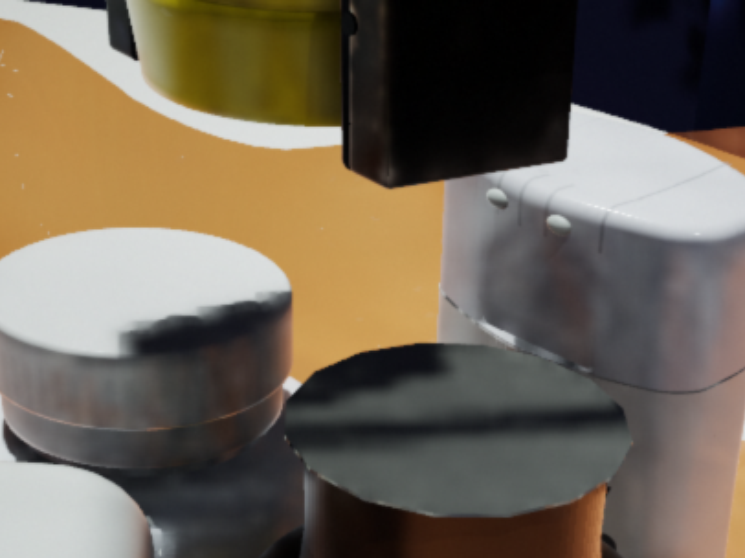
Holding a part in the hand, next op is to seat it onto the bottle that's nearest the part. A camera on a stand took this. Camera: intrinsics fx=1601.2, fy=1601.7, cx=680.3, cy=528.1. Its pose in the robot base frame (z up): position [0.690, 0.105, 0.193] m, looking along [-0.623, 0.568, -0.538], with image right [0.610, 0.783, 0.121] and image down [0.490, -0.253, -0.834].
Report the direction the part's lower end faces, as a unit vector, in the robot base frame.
[0.05, 0.08, -1.00]

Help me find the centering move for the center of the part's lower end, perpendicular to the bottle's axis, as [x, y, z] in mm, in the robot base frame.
[19.0, 3.8, 0.0]

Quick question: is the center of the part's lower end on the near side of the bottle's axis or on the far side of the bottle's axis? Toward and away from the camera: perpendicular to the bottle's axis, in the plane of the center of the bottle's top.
far side

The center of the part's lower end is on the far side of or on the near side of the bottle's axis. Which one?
far side

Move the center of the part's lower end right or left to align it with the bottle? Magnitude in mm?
12.9 mm right

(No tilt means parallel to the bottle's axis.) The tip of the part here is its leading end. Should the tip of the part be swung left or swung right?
It should be swung left.

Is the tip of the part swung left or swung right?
It's swung right.

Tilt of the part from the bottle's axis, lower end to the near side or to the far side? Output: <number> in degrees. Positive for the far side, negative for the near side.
0

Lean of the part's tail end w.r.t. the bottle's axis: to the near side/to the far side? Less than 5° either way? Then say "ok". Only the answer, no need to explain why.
ok

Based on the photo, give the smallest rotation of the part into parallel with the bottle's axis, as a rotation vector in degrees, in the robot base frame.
[-4, 3, 0]

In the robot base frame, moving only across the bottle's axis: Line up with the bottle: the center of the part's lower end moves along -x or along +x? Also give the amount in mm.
19.0 mm +x
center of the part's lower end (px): [345, 59]
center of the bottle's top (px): [460, 421]
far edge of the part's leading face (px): [352, 4]
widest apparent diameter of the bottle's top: 347 px
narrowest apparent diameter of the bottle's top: 171 px
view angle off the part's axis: 73°
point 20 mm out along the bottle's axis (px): [469, 247]
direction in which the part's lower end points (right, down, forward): [-0.03, 0.83, 0.55]
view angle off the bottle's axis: 60°
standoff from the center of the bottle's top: 33.3 mm
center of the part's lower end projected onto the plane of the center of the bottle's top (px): [342, 352]
